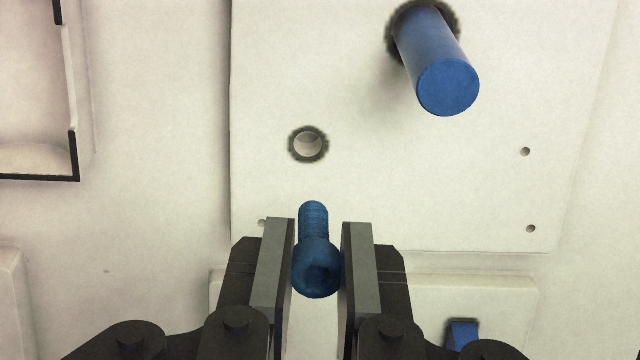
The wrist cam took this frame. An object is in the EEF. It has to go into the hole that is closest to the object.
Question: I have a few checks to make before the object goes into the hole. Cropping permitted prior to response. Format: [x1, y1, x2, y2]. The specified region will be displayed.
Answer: [190, 100, 430, 340]
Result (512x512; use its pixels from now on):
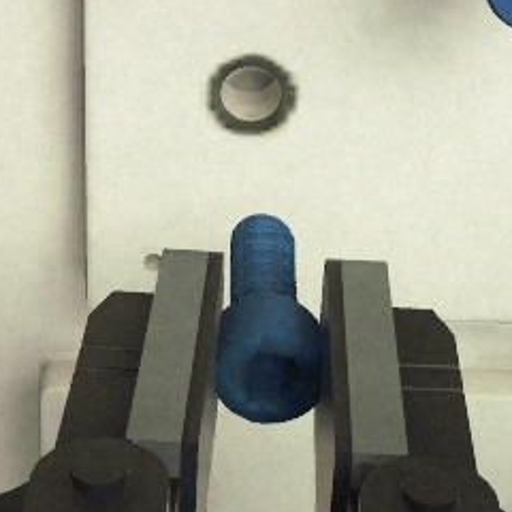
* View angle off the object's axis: 33°
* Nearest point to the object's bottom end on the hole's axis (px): [262, 261]
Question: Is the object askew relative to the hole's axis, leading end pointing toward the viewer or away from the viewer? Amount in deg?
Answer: 0°
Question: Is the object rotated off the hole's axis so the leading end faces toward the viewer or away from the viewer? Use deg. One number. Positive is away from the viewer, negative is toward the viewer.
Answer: 0
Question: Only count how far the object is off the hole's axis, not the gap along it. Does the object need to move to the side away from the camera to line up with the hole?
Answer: Yes
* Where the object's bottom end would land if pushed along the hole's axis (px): [251, 78]
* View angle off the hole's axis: 27°
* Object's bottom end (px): [262, 241]
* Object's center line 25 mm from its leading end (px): [269, 364]
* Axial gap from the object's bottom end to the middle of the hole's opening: 44.4 mm
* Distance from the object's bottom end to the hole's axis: 2.9 mm
